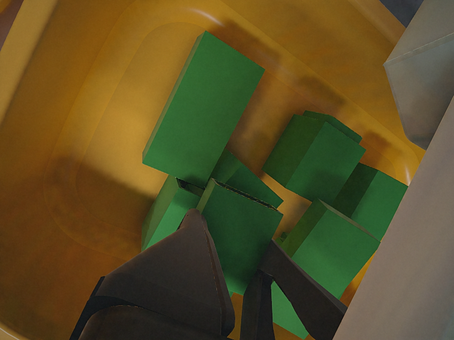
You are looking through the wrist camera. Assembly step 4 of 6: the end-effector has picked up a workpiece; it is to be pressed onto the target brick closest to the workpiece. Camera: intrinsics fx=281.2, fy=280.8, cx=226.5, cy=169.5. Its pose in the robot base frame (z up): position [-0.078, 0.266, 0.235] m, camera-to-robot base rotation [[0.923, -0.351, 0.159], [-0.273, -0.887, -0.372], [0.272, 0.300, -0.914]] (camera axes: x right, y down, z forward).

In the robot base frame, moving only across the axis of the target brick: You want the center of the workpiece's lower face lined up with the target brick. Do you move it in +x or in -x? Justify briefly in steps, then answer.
Move right ≈ -15.4 mm, along [1.00, 0.03, 0.00]
Move away from the camera ≈ 0.8 mm, along [0.03, -1.00, 0.00]
x: -15.4 × 1.0 + 0.8 × 0.03 = -15.4 mm
So: -x
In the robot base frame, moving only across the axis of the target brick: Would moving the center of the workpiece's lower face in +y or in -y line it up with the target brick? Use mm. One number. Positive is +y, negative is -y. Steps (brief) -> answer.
Move right ≈ -15.4 mm, along [1.00, 0.03, 0.00]
Move away from the camera ≈ 0.8 mm, along [0.03, -1.00, 0.00]
y: -15.4 × 0.03 + 0.8 × -1.0 = -1.3 mm
So: -1.3
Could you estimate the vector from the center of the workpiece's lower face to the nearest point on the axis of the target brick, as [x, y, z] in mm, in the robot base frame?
[-15.4, -1.3, 0.0]
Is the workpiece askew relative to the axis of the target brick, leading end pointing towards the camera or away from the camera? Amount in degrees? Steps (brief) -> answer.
Leading end at (223, 228)
10 mm back along its center line: (227, 236)
If it were straight, that would be at (229, 240)
The difference has a component of 3.8 px towards the camera
At about 1.96 px/mm, that's 3.8 / 1.96 = 1.9 mm
Its tail end leans asin(1.9 / 10) = 11° that way, so its leading end points away from the camera
So: Away, 11°
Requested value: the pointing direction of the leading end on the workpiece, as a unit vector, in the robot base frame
[0.03, -0.19, -0.98]
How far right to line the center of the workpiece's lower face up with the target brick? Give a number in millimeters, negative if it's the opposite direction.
-15.4
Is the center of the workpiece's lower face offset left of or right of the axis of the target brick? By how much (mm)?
Right, 15.4 mm
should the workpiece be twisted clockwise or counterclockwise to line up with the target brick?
clockwise
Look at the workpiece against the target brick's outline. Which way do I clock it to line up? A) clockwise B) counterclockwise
A
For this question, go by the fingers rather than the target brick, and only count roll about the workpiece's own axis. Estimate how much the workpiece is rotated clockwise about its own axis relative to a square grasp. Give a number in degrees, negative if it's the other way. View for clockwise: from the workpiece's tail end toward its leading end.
-1
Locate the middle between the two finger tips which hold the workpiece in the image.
(225, 236)
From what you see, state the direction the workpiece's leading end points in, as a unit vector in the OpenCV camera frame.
[-0.18, -0.14, 0.97]
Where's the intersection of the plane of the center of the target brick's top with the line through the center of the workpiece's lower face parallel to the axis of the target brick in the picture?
(218, 219)
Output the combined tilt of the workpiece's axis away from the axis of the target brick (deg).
11°
